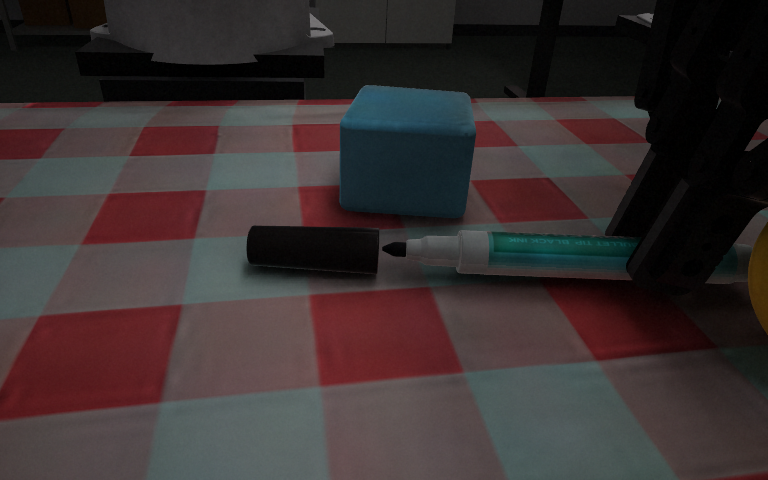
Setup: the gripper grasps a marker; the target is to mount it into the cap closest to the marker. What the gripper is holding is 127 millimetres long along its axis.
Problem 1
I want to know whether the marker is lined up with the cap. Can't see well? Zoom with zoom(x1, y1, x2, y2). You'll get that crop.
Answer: zoom(360, 200, 460, 300)
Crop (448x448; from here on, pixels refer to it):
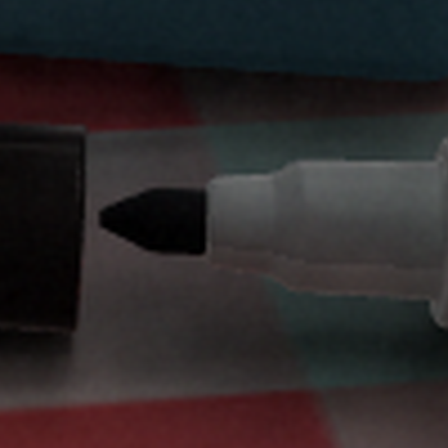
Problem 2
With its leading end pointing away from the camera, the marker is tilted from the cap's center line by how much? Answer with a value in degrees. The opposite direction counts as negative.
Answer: -0.7
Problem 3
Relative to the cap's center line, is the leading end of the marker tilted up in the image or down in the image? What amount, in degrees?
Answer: 0.6° down
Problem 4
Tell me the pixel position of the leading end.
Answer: (100, 217)
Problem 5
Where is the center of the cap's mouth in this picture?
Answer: (82, 228)
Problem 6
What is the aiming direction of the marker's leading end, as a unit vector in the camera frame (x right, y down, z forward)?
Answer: [-1.00, -0.04, -0.01]
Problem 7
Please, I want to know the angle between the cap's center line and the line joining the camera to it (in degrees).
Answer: 89.7
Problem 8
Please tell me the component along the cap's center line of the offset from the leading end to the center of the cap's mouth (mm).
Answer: 1.3
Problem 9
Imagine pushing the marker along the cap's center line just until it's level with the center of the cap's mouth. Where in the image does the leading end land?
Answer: (83, 217)
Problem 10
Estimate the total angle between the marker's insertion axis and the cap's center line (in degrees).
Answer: 0.9
